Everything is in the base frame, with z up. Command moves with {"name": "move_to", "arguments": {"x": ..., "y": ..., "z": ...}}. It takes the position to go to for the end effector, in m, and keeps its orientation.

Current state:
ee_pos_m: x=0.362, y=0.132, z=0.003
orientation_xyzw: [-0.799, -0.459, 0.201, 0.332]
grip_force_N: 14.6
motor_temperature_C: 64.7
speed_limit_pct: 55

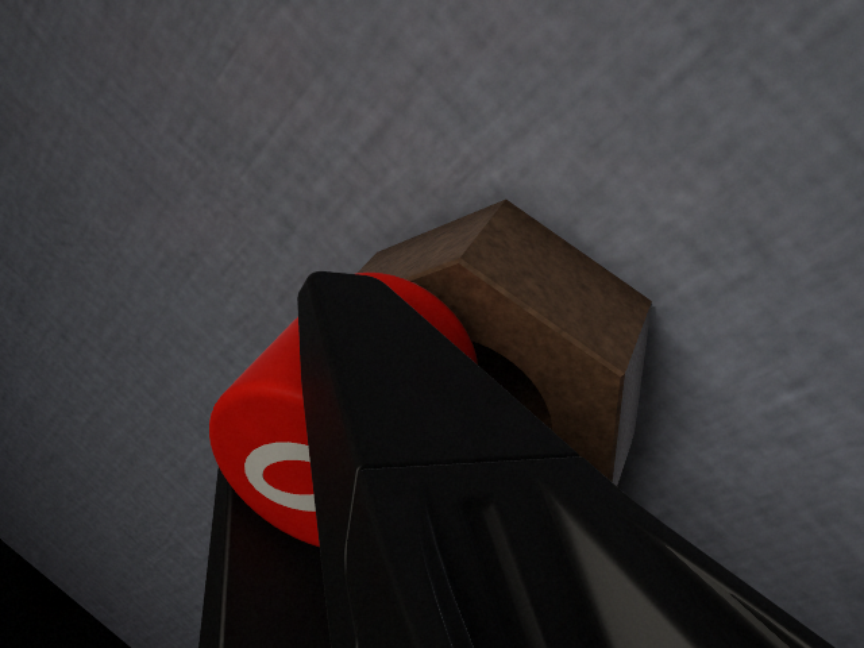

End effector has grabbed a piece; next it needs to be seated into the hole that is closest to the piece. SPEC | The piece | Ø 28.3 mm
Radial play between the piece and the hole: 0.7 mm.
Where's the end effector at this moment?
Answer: x=0.362, y=0.132, z=0.003
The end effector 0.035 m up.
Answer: {"name": "move_to", "arguments": {"x": 0.362, "y": 0.132, "z": 0.038}}
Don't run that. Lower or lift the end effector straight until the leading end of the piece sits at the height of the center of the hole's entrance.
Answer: {"name": "move_to", "arguments": {"x": 0.362, "y": 0.132, "z": 0.001}}
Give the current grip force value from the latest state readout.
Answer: 14.6 N
